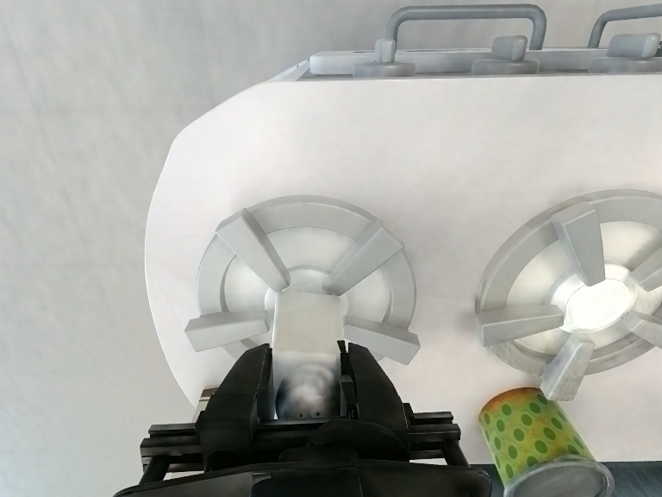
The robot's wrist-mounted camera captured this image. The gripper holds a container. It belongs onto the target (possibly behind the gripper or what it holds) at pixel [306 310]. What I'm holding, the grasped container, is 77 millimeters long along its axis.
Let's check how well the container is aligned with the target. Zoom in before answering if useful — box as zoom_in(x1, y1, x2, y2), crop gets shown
zoom_in(160, 167, 490, 497)
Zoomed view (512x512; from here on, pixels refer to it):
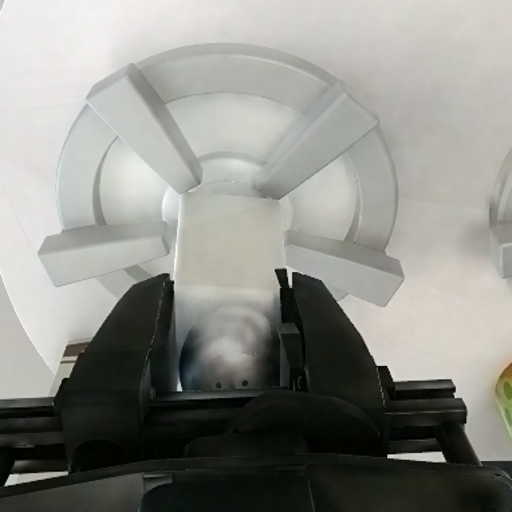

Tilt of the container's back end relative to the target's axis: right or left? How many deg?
2° right

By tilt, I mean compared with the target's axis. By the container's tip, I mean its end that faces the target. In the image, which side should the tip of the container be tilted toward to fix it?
Right

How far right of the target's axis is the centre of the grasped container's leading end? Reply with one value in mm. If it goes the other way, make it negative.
+0.5

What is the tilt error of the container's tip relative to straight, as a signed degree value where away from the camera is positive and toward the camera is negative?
+13°

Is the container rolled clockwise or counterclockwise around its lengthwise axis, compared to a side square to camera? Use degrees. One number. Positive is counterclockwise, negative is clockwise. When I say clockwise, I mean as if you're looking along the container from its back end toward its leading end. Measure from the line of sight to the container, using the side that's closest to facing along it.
-6

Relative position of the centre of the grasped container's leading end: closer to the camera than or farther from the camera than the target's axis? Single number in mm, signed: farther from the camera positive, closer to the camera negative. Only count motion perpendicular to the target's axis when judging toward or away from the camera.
-3.2

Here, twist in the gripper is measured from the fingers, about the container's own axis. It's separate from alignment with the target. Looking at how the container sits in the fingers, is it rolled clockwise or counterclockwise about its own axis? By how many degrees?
7° clockwise
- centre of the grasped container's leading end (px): (226, 240)
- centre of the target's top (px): (226, 222)
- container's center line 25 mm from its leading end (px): (226, 277)
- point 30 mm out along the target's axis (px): (221, 277)
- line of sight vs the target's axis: 38°
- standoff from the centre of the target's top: 14.6 mm
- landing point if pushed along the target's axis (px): (228, 215)
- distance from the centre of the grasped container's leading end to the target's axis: 3.2 mm
